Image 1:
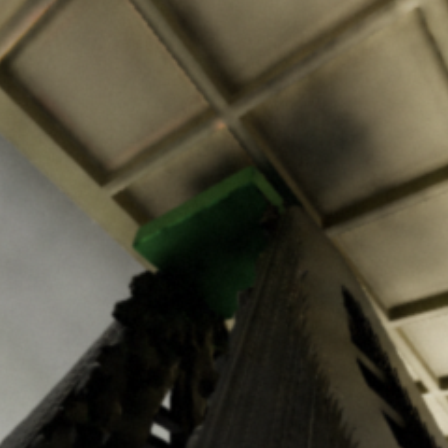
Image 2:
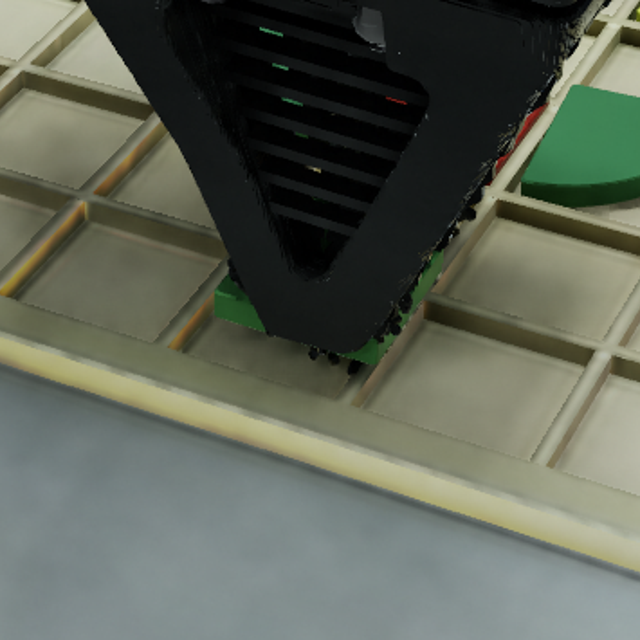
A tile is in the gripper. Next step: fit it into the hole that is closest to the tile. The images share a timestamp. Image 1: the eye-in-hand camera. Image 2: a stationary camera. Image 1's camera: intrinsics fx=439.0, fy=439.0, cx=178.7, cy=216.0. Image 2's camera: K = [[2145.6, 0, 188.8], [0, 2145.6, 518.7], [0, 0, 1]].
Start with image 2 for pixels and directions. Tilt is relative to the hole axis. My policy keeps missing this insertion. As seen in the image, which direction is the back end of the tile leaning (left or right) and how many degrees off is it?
Right, 2 degrees
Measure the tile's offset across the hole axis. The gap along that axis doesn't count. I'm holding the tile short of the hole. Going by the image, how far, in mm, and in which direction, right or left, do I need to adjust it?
5.8 mm, left
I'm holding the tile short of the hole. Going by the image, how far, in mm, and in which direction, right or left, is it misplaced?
5.8 mm, right
